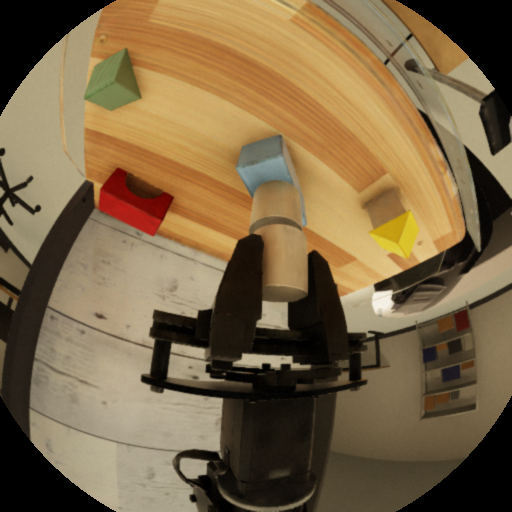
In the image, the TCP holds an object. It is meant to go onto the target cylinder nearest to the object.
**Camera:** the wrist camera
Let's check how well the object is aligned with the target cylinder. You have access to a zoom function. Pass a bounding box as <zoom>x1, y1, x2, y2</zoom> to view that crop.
<zoom>200, 180, 330, 310</zoom>
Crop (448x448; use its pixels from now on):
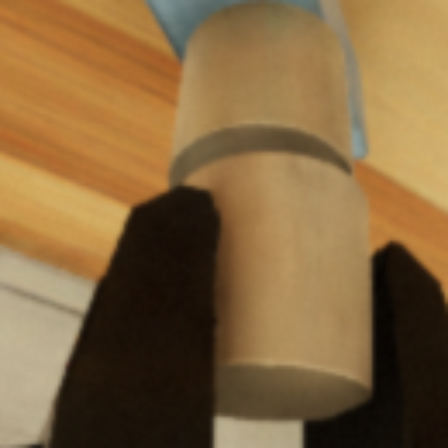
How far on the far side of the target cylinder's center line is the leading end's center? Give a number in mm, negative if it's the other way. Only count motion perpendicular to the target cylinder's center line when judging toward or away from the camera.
0
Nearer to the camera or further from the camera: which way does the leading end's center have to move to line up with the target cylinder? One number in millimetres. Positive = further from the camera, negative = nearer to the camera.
0
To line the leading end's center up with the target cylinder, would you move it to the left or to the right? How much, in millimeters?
Left, 2 mm
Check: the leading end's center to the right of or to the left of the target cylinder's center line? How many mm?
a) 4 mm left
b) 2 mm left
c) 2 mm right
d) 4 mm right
c
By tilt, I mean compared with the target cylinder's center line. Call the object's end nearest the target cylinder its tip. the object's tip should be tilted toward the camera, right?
no
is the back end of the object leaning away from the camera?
yes
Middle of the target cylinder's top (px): (261,189)
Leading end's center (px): (272,205)
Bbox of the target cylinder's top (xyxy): [167, 124, 354, 241]
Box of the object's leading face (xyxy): [178, 149, 367, 249]
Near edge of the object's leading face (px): (274,149)
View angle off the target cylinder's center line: 51.6°
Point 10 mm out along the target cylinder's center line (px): (259,243)
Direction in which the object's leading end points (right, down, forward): [0.08, -0.89, 0.44]
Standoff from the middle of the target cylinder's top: 3 mm
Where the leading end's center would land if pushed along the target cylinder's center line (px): (273,188)
